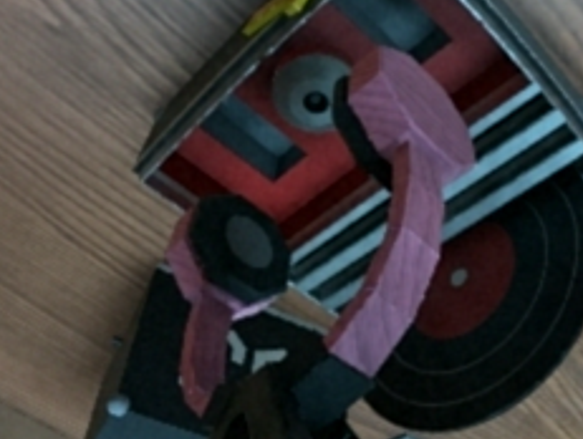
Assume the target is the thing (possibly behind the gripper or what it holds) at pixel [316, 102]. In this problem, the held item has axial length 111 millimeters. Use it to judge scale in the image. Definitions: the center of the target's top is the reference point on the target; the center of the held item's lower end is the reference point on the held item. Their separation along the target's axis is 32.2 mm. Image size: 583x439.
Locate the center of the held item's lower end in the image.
[313, 158]

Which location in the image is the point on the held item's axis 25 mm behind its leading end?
[307, 201]

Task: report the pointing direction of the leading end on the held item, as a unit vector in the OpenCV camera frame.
[0.08, -0.73, 0.68]

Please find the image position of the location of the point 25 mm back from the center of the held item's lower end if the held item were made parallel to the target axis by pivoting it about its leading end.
[308, 201]

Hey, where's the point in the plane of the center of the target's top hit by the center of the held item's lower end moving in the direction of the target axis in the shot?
[319, 112]

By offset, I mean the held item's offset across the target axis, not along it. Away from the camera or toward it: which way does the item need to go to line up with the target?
toward

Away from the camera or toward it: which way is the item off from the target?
away
